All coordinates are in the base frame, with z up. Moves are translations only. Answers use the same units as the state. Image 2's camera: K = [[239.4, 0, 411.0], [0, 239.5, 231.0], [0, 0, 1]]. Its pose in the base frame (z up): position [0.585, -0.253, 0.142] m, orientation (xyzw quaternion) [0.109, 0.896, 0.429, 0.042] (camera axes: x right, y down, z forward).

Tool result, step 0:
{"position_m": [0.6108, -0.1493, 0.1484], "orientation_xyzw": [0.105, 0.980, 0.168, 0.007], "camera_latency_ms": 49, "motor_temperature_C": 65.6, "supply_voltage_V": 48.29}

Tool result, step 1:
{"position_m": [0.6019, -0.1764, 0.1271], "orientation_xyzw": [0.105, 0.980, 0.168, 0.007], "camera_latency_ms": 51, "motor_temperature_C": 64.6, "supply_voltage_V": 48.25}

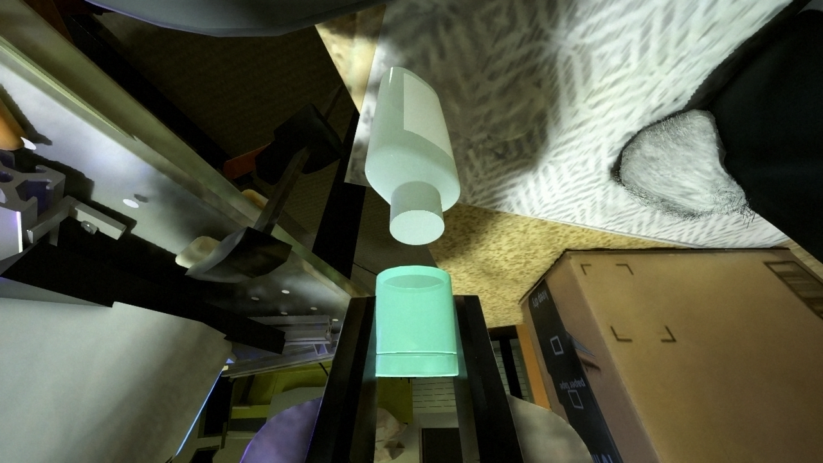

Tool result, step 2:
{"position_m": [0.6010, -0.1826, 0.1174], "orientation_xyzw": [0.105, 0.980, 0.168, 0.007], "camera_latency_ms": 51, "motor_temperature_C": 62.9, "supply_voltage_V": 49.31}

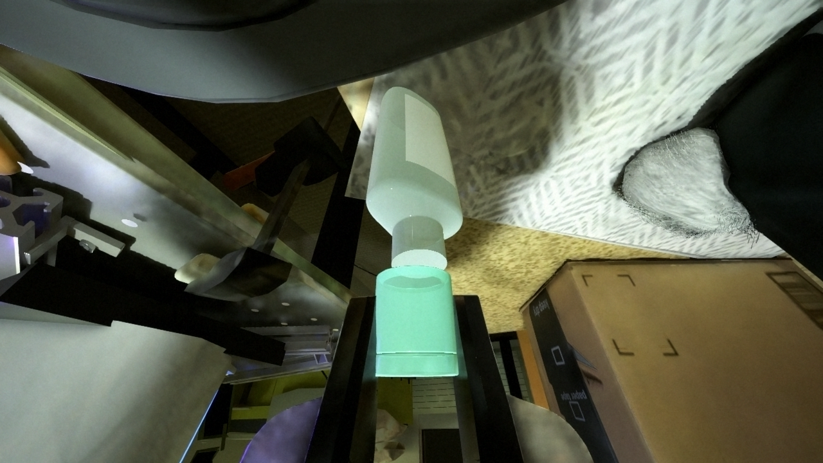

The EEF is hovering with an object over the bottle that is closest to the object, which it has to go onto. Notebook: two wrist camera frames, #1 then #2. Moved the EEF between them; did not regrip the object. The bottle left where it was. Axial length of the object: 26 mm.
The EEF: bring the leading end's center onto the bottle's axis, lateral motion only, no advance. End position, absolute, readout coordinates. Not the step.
[0.5991, -0.1825, 0.1174]
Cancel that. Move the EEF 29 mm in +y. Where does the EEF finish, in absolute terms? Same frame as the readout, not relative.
[0.6010, -0.1536, 0.1174]
